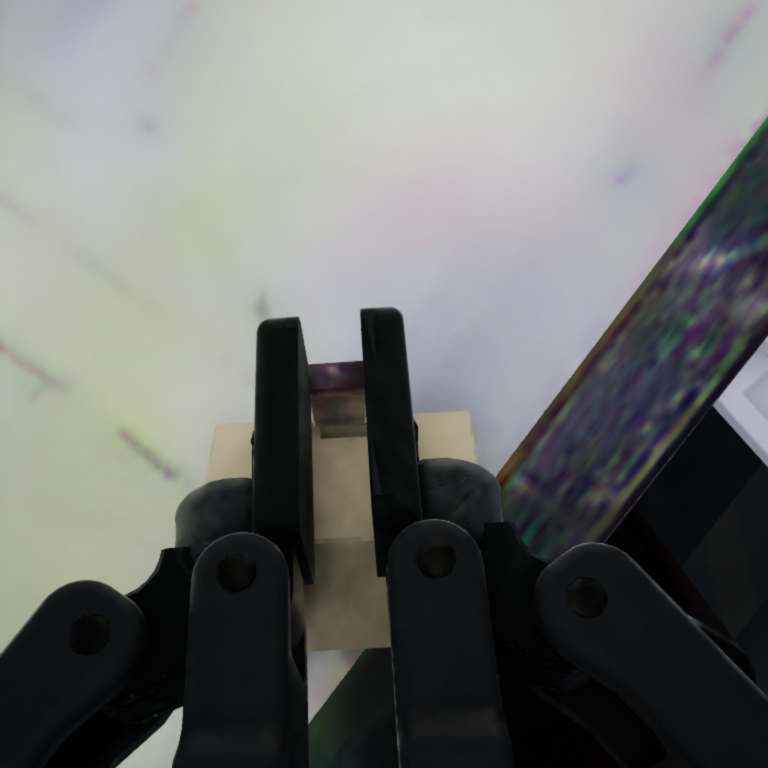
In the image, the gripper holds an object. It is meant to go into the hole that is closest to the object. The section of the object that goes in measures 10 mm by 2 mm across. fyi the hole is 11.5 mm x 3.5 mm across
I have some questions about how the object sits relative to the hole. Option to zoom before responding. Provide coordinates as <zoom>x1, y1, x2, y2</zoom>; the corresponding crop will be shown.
<zoom>290, 290, 460, 460</zoom>
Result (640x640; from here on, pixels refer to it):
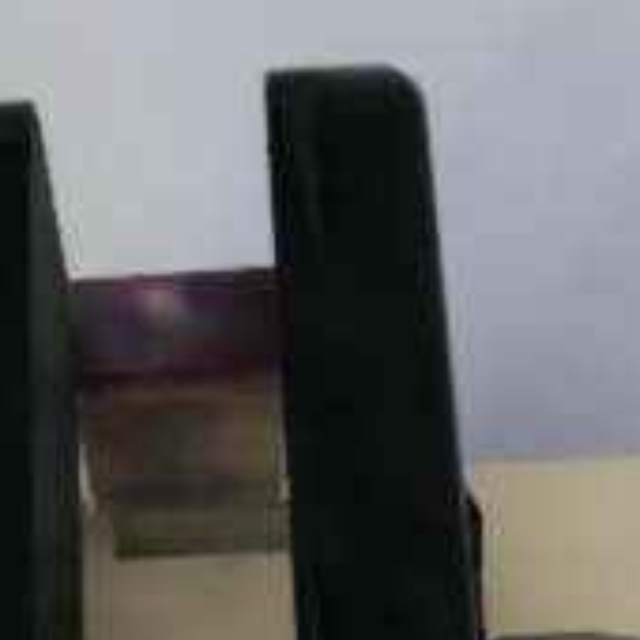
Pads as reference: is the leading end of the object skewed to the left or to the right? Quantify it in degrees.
Left, 1.7°
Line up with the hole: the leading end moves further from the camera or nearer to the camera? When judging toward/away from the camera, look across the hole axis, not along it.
Nearer
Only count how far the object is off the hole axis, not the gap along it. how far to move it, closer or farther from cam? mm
closer, 2 mm
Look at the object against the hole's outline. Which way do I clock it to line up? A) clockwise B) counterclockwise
A
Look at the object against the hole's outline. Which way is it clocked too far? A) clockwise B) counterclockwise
B
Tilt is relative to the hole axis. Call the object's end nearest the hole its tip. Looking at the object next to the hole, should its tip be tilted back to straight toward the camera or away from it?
Its tip should be tilted back toward the camera.
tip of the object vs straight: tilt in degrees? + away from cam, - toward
+24.4°
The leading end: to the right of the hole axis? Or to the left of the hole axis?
Left
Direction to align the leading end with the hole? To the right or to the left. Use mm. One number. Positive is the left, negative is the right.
-2
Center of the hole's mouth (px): [223, 531]
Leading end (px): [187, 496]
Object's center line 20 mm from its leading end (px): [172, 309]
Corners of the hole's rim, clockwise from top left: [111, 515], [335, 503], [337, 548], [110, 560]
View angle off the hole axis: 49.0°
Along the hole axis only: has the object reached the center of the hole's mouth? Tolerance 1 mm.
Yes
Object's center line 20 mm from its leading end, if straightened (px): [157, 175]
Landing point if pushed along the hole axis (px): [189, 507]
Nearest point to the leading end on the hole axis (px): [222, 520]
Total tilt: 24.4°
